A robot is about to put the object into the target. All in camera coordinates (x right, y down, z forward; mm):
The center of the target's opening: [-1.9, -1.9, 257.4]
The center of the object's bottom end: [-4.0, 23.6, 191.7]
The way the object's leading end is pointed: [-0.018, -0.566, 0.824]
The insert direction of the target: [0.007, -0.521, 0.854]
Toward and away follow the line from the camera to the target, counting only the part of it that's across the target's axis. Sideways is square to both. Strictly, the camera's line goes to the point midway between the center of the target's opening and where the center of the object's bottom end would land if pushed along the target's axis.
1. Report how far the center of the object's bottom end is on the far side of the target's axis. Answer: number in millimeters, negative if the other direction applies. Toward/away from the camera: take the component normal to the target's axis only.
-12.5
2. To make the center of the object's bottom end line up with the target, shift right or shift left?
right
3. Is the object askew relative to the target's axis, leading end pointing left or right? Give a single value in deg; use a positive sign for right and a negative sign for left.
-1
